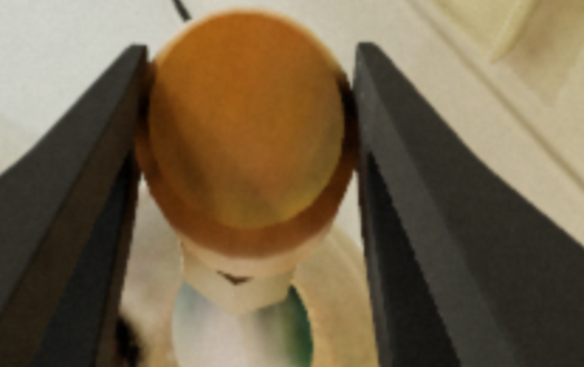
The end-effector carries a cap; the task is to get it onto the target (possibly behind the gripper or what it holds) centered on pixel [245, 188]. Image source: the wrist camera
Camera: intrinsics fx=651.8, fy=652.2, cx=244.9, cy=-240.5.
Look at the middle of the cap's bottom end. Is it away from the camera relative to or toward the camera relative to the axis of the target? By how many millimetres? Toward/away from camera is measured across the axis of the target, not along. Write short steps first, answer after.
Leading end at [249, 158], target at [245, 188]
Gap along the axis ≈ 9.8 mm
Pushed straight on, it lands at [247, 177]
Its miss has a component of 10.7 px away from the camera
Scale that way ≈ 6.09 px/mm
Offset = 10.7 / 6.09 = 1.8 mm
So: Away, 1.8 mm
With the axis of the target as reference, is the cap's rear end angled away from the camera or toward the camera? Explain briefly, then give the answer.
Leading end at [249, 158]
20 mm back along its center line: [254, 127]
If it were straight, that would be at [255, 112]
The difference has a component of 14.7 px toward the camera
At about 6.77 px/mm, that's 14.7 / 6.77 = 2.2 mm
Its rear end leans asin(2.2 / 20) = 6° that way, so its leading end points away from the camera
So: Toward
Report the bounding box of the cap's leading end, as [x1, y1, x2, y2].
[154, 60, 344, 278]
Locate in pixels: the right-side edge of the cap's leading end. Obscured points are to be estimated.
[345, 175]
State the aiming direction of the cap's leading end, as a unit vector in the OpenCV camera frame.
[-0.03, 0.69, 0.73]
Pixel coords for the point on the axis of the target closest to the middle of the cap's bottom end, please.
[248, 169]
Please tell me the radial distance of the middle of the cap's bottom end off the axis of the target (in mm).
1.7 mm
